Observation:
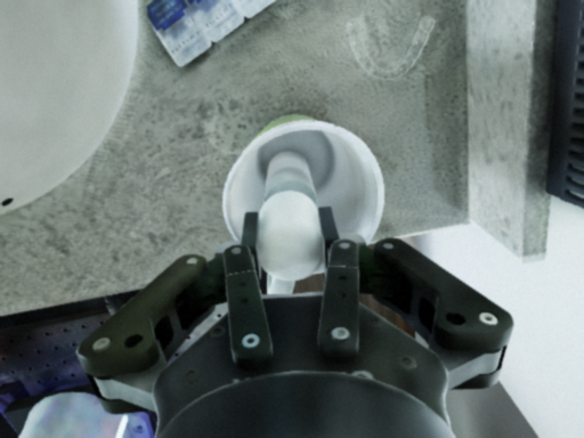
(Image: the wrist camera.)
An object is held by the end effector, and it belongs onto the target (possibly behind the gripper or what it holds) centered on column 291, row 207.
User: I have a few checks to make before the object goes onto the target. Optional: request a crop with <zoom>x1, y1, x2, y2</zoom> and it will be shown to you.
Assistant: <zoom>240, 150, 380, 290</zoom>
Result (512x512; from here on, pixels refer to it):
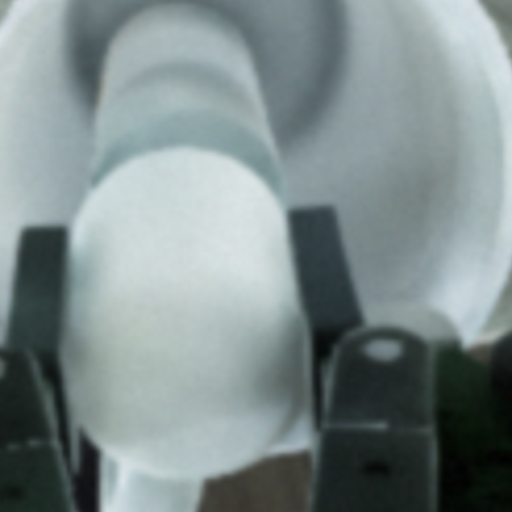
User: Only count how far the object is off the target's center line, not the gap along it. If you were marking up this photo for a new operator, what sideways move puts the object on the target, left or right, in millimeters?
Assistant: Right, 2 mm
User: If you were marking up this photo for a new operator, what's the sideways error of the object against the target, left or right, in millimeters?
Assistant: Left, 2 mm
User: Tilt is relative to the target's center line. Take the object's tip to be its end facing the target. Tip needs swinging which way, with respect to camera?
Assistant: Away from the camera.
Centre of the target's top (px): (188, 208)
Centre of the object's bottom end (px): (179, 247)
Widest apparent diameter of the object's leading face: 215 px
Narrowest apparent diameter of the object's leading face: 191 px
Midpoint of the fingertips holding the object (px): (183, 272)
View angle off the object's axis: 26°
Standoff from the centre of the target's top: 18 mm
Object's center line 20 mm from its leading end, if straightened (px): (183, 301)
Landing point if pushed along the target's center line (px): (176, 207)
